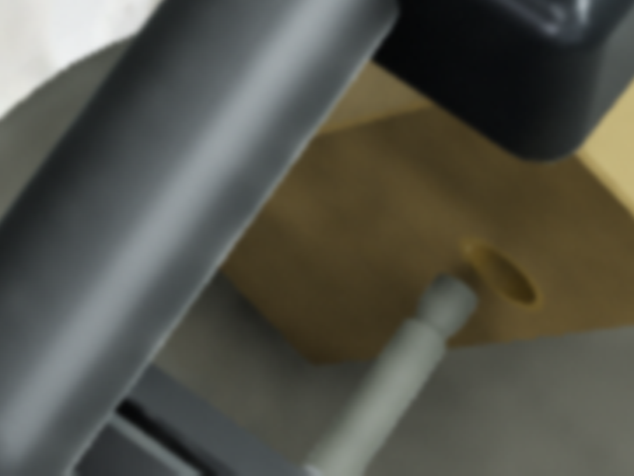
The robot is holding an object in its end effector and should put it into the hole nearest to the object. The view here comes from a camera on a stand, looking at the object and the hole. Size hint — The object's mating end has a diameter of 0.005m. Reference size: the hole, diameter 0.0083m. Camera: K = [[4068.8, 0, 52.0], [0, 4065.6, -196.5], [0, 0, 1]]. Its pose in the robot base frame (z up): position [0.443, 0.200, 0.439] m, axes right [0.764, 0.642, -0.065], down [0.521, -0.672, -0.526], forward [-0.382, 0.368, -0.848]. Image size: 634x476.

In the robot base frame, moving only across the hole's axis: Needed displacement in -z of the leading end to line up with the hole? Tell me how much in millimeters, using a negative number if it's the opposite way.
-4.7

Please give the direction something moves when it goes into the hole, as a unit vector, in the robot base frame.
[0.00, 1.00, 0.00]

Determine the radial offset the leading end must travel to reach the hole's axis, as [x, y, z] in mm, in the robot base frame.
[3.7, 0.0, 4.7]

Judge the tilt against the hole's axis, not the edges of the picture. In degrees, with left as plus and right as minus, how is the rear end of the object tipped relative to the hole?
-5.1°

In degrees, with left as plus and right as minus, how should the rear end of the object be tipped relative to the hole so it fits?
+5.1°

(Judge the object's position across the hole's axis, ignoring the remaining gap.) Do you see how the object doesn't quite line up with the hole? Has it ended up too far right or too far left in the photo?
It's ended up too far left.

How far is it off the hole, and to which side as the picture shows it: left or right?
2.3 mm to the left

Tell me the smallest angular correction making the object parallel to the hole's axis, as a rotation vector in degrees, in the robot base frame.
[-1, 0, -5]

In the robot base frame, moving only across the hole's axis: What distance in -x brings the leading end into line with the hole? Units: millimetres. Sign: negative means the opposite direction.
-3.7

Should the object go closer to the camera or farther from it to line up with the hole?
Closer

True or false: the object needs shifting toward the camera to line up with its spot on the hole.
True

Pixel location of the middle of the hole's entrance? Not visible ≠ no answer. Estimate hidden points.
(501, 273)

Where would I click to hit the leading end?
(457, 288)

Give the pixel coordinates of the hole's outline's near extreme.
(511, 262)

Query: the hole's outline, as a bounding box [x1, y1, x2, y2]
[467, 243, 535, 303]

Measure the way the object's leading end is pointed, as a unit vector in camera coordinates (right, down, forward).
[0.57, -0.73, 0.38]

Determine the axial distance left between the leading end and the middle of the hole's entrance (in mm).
2.1

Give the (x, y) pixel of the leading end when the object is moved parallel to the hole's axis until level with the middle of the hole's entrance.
(470, 273)

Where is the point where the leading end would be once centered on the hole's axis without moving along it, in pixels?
(488, 289)
